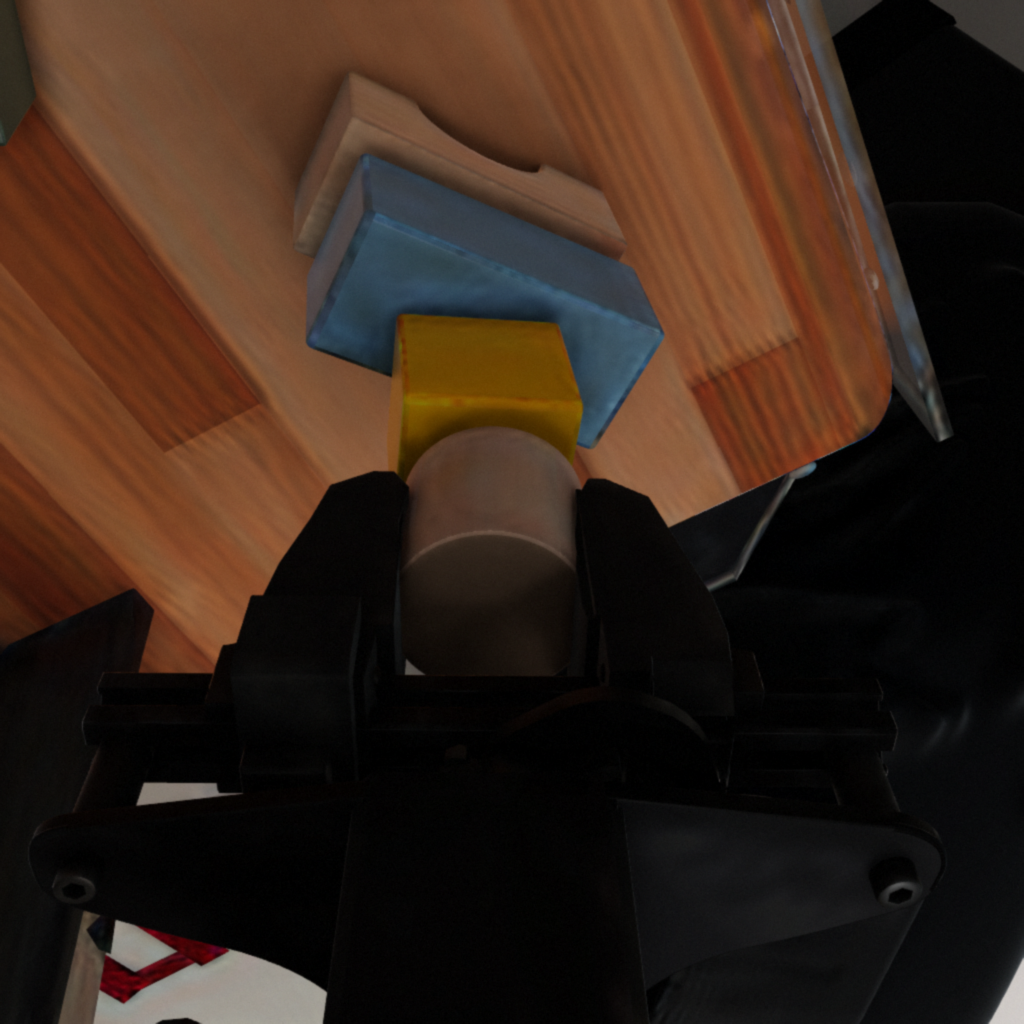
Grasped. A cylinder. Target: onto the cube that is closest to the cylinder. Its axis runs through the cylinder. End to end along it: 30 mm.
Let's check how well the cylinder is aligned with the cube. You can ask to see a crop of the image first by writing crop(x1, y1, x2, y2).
crop(290, 310, 690, 710)
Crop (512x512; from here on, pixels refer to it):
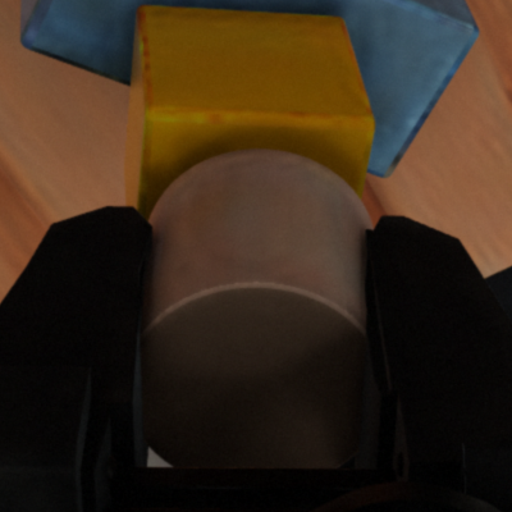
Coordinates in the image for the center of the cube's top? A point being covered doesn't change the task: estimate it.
[250, 209]
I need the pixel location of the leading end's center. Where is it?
[260, 246]
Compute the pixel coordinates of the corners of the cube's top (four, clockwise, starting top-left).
[145, 110], [379, 121], [345, 297], [130, 291]
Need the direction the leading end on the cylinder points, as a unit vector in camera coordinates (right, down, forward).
[-0.01, -0.55, 0.84]
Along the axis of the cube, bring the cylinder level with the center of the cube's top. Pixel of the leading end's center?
[253, 209]
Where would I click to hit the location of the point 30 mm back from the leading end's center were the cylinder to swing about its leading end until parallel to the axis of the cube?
[289, 407]
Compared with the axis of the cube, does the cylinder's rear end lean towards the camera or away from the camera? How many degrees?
towards, 5 deg
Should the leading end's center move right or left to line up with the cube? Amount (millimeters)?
left, 0.3 mm
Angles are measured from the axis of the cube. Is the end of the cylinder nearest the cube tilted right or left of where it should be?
right
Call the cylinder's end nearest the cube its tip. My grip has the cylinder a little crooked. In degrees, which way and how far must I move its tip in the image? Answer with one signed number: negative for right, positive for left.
6°
